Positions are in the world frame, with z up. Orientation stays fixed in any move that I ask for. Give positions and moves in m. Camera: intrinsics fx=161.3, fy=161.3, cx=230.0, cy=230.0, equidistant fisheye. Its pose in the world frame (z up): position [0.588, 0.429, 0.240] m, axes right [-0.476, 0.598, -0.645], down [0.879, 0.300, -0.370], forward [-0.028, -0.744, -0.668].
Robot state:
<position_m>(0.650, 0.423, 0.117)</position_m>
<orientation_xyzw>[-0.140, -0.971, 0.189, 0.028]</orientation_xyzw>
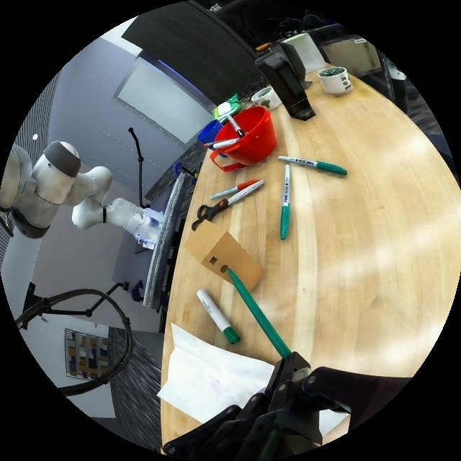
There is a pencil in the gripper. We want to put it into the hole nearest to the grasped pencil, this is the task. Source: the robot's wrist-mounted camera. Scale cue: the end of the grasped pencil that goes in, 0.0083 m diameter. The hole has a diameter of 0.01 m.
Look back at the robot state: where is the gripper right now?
(0.650, 0.423, 0.117)
